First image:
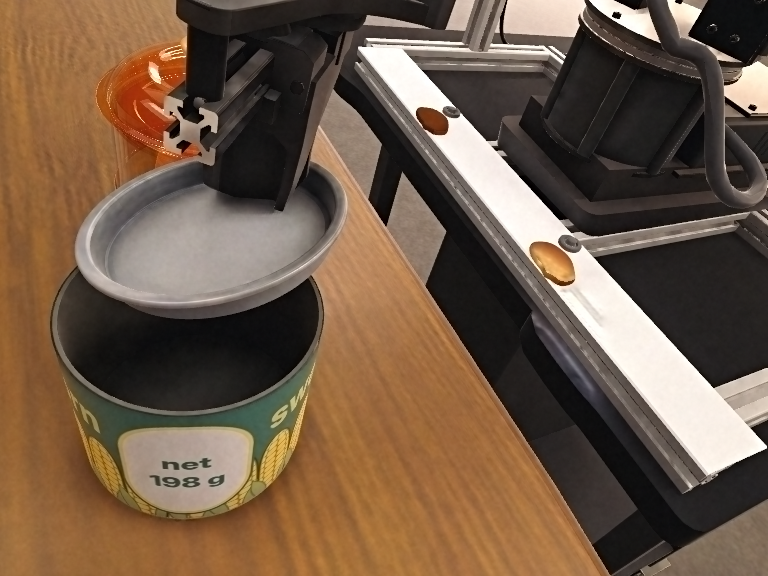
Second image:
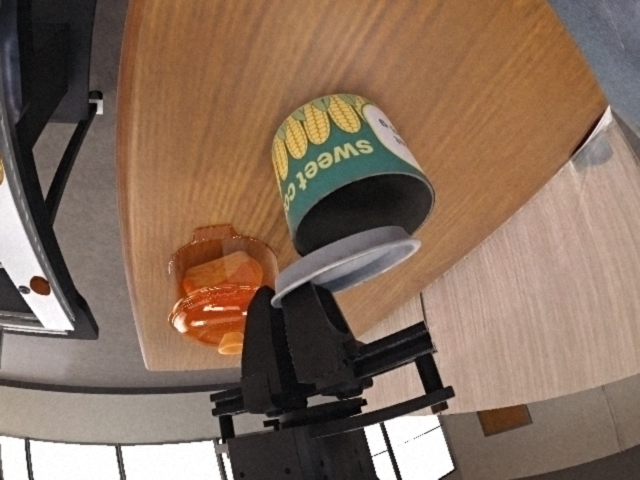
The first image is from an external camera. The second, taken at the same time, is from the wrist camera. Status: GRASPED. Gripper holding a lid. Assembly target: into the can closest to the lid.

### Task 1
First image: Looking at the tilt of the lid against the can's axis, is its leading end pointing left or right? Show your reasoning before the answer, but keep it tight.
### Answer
Leading end at (223,240)
10 mm back along its center line: (213,207)
If it were straight, that would be at (224,209)
The difference has a component of 10.2 px left
At about 4.17 px/mm, that's 10.2 / 4.17 = 2.4 mm
Its tail end leans asin(2.4 / 10) = 14° that way, so its leading end points right
Answer: right

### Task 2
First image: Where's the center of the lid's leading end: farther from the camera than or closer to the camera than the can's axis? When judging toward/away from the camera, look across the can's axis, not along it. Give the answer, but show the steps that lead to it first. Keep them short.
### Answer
The first image: leading end at (223,240), can at (197,305)
The second image: leading end at (340,259), can at (366,225)
Let g be the gap along the axis, d the offset away from the first image's camera, and s the offset to the right in the first image
s ≈ 6.4 mm
In the first image it looks 17.1 mm out along the axis: 0.67 g + 0.74 d - 0.02 s = 17.1
In the second image it looks -15.7 mm across the axis (right is positive): -0.85 d - 0.52 s = -15.7
Solving: g = 9.6 mm, d = 14.6 mm
Answer: farther

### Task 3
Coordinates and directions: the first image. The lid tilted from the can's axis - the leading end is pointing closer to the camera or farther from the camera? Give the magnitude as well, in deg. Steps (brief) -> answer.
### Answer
Leading end at (223,240)
10 mm back along its center line: (213,207)
If it were straight, that would be at (224,209)
The difference has a component of 2.7 px farther from the camera
At about 2.5 px/mm, that's 2.7 / 2.5 = 1.1 mm
Its tail end leans asin(1.1 / 10) = 6° that way, so its leading end points closer to the camera
Answer: closer, 6°
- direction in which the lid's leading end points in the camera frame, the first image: [0.04, 0.75, 0.67]
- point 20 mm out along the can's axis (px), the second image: (382,264)
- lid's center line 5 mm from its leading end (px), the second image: (345,270)
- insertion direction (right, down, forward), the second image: [-0.25, -0.81, 0.53]
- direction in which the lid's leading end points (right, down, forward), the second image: [-0.36, -0.88, 0.30]
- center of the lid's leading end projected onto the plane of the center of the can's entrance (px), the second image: (334,241)
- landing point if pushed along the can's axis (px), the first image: (222,266)

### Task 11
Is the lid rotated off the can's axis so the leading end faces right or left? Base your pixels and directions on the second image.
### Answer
left

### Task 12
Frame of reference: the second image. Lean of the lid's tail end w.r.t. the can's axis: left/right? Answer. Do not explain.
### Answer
right

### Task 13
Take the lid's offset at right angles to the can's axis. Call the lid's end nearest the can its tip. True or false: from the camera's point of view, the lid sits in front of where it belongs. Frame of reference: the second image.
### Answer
False

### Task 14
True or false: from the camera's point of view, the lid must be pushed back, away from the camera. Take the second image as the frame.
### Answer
False
